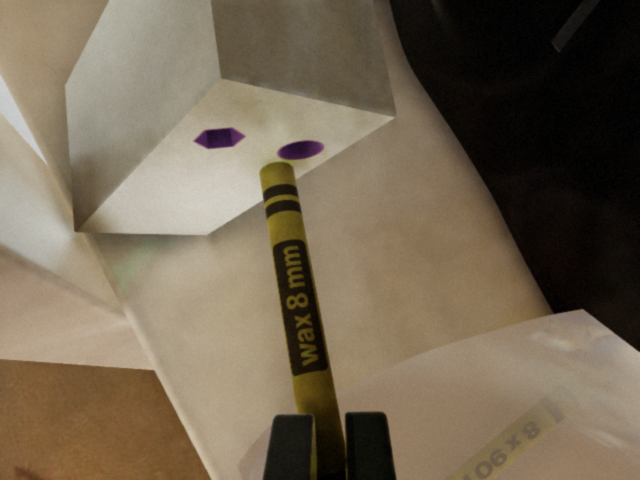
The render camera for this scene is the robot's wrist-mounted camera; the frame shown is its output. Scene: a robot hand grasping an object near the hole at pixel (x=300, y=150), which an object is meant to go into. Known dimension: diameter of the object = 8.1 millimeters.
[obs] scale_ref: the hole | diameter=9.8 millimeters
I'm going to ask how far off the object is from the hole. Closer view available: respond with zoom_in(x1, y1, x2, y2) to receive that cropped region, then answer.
zoom_in(180, 90, 410, 320)
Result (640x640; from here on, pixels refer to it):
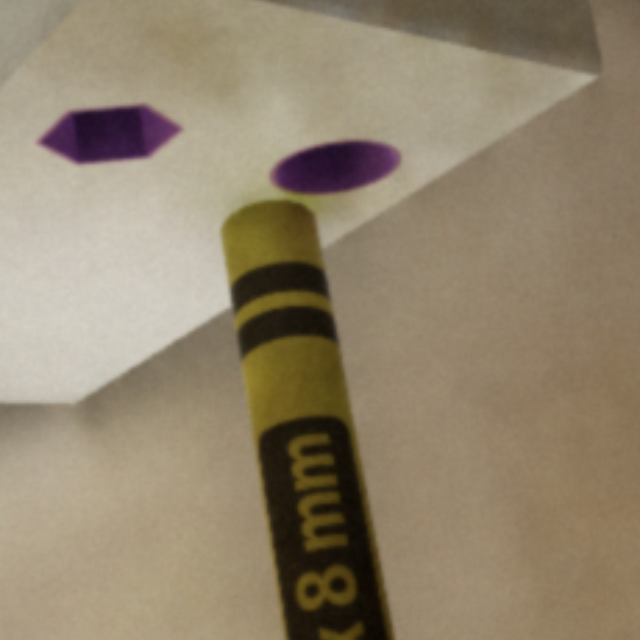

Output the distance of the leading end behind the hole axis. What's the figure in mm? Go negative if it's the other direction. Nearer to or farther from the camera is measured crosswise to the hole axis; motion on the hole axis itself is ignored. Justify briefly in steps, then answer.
Leading end at (267, 223), hole at (335, 168)
Gap along the axis ≈ 0.9 mm
Pushed straight in, it lands at (266, 213)
Its miss has a component of 34.0 px away from the viewer
Scale that way ≈ 4.59 px/mm
Offset = 34.0 / 4.59 = 7.4 mm
Answer: +7.4

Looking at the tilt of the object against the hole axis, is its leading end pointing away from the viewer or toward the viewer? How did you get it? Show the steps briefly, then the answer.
If it were straight, the object would be seen about 69° from end-on
It's seen about 59° from end-on
Its back end leans 69 - 59 = 10° toward the viewer, so its leading end points away from the viewer
Answer: Away
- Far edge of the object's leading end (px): (272, 246)
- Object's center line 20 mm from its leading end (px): (305, 440)
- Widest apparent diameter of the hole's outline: 123 px
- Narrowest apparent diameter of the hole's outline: 47 px
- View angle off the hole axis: 68°
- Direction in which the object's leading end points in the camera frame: [-0.18, -0.91, 0.38]
